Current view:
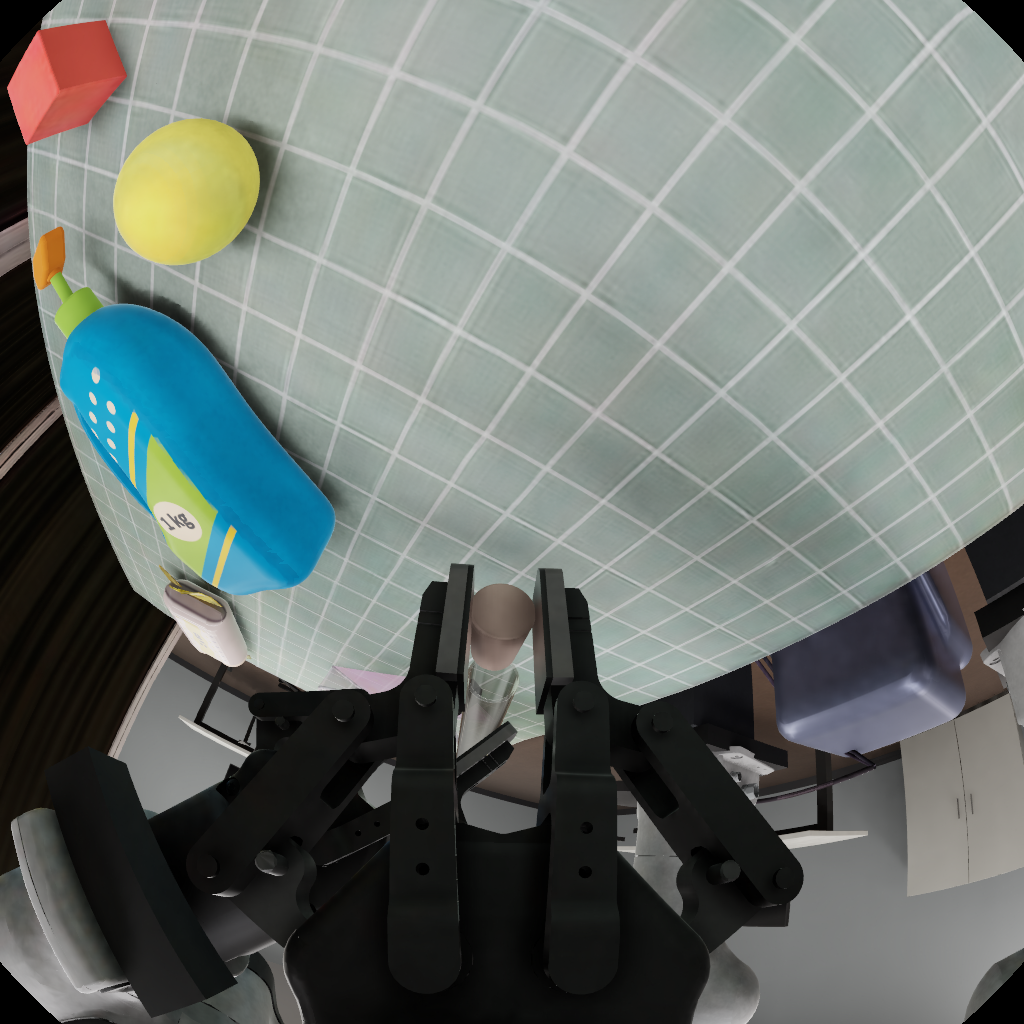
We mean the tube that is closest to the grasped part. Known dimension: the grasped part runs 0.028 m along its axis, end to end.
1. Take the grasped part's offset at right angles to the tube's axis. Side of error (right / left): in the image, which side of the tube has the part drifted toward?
Left
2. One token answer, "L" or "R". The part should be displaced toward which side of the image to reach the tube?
R
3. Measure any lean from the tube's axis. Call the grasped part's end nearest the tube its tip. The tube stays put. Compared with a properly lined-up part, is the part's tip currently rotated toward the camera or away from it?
The tip is rotated 2° toward the camera.
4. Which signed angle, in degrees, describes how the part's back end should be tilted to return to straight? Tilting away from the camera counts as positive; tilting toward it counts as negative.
-2°
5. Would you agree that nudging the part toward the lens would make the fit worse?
No
